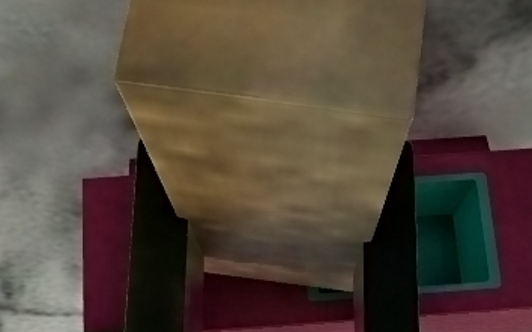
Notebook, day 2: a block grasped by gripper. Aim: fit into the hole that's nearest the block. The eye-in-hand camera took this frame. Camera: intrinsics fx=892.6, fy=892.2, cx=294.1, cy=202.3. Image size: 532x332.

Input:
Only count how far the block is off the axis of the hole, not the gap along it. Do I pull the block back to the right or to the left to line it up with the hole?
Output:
right

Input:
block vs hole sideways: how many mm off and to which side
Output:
19.1 mm, left

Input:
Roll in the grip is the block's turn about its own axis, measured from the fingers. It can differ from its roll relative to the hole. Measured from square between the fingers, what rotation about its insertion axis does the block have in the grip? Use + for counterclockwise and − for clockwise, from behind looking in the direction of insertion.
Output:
-7.6°

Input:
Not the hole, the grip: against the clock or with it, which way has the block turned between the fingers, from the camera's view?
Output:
with

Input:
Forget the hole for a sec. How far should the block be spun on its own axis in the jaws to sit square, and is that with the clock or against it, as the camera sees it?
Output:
7.6 degrees against the clock

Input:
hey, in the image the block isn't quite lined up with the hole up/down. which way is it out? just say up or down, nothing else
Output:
down

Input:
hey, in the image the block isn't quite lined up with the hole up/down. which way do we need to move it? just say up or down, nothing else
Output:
up

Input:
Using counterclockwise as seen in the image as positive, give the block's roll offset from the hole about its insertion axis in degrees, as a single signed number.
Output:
-11.9
